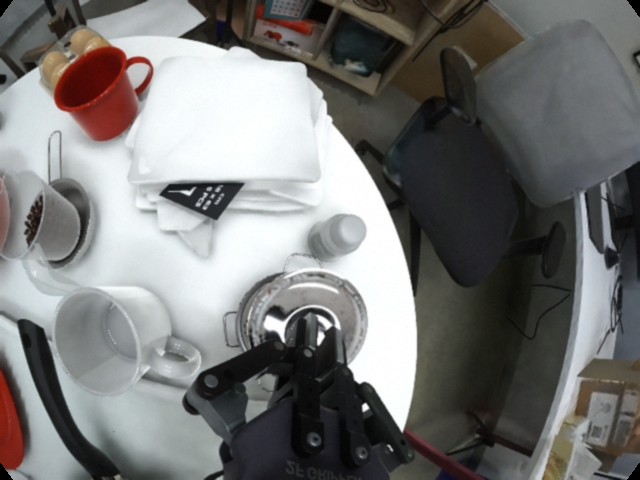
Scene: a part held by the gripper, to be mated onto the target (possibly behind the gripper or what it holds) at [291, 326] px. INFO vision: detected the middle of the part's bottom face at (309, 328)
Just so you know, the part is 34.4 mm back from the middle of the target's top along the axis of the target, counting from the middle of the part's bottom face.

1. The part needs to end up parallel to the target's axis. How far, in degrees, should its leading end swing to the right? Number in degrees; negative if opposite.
-4
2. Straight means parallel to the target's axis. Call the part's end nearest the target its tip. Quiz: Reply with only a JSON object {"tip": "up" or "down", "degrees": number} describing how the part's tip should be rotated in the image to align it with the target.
{"tip": "down", "degrees": 10}
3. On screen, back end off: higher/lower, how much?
Lower, 10°
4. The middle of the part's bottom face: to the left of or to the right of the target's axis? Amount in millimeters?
Right, 7.7 mm
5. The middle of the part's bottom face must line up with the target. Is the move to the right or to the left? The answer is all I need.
Left
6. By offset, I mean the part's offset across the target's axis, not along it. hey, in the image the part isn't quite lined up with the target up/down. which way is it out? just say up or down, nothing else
up
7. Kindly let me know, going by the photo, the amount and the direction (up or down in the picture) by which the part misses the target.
Up, 3.2 mm
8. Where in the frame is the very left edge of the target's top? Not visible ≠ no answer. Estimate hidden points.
(234, 326)
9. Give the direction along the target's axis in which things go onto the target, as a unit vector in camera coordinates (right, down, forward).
[-0.30, 0.16, 0.94]
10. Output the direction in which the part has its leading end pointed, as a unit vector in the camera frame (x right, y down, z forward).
[-0.23, -0.01, 0.97]
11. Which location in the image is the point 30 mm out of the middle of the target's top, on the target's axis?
(299, 332)
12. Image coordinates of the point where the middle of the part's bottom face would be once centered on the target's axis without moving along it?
(300, 333)
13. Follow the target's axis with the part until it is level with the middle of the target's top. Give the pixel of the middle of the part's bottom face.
(299, 322)
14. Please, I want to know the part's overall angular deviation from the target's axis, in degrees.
11°
